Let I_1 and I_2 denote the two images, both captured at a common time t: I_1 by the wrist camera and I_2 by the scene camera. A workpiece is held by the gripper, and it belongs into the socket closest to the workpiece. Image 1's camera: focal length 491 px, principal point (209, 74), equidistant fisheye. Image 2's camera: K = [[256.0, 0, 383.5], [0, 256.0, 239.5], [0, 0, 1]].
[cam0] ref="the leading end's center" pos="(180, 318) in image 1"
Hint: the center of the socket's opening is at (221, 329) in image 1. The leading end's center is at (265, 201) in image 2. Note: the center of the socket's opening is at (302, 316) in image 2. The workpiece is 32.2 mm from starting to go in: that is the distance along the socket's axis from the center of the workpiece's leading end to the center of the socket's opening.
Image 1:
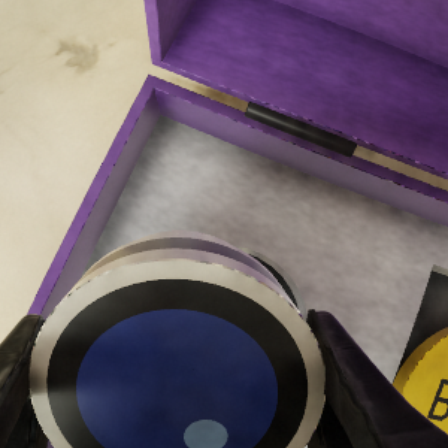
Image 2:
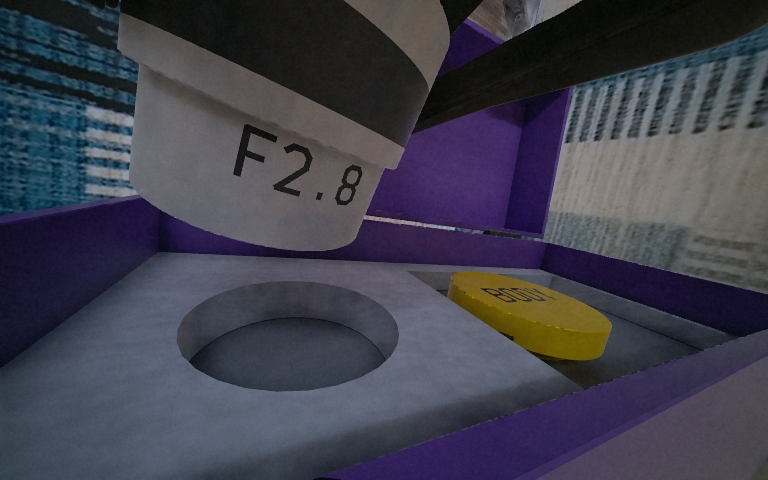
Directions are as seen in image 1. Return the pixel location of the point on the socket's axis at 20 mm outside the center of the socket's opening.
(223, 333)
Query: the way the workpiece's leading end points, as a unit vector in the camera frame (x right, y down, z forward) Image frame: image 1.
[-0.04, 0.16, 0.99]
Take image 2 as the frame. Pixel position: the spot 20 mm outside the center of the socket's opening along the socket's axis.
(310, 251)
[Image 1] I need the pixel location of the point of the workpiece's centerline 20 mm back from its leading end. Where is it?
(179, 346)
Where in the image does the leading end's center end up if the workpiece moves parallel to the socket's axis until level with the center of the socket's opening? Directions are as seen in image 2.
(254, 318)
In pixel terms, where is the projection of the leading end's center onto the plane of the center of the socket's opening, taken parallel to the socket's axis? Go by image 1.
(186, 313)
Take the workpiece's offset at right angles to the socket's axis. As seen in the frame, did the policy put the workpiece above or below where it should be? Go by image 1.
Above
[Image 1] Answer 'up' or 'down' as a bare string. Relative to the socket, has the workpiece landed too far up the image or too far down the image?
up
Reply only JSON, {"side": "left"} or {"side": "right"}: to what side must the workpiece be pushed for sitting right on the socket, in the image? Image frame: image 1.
{"side": "right"}
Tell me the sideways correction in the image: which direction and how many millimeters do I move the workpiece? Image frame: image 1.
Right, 12 mm
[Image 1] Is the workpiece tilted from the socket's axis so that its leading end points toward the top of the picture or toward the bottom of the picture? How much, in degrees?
16.6° up
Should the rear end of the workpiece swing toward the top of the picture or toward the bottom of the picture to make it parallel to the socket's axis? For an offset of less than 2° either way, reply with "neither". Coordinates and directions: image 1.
Up
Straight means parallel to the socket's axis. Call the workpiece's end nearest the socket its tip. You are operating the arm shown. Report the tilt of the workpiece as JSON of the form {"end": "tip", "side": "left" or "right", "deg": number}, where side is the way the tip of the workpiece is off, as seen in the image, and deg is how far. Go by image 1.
{"end": "tip", "side": "left", "deg": 2.2}
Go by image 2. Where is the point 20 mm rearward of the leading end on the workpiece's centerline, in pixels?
(287, 121)
